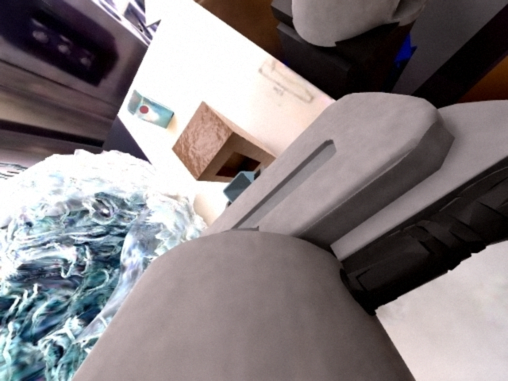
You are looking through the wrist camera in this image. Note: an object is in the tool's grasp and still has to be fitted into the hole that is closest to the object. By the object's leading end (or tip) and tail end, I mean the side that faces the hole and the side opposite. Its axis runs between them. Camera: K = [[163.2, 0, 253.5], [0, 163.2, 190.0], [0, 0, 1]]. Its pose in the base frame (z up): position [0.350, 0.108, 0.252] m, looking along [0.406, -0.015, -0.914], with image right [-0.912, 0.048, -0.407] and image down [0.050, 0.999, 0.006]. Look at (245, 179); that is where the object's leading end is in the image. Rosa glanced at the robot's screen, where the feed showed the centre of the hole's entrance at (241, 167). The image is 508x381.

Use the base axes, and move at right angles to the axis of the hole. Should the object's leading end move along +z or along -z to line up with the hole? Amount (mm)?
Hard to tell from this view: somewhere between 7.0 mm -z and 3.0 mm +z. A closer look or another angle would help.
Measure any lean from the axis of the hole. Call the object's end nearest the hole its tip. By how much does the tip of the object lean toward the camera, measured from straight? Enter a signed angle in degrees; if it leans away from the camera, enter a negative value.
6.5°
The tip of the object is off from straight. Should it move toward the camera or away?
away
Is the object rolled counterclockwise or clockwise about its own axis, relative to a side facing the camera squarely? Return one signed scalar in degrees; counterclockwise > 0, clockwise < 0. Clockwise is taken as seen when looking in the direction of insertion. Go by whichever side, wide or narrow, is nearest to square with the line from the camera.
18.3
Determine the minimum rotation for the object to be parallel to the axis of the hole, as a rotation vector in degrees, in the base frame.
[4, 4, 3]
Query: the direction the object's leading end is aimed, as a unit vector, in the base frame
[0.62, -0.77, 0.10]
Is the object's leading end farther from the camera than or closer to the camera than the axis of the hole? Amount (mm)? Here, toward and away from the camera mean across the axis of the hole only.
Can't tell exactly from this view: probably between 3.0 mm closer and 9.0 mm farther. A closer look or another angle would help.
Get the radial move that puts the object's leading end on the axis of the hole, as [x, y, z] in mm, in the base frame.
[-4.4, -3.9, -0.2]
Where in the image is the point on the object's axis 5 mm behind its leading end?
(248, 183)
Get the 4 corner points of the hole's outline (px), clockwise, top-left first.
(234, 151), (261, 162), (246, 179), (215, 175)
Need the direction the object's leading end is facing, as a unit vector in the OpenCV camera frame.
[-0.65, -0.74, 0.17]
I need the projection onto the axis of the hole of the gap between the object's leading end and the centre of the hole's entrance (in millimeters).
13.9 mm
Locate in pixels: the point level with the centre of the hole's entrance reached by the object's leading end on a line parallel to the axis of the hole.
(238, 171)
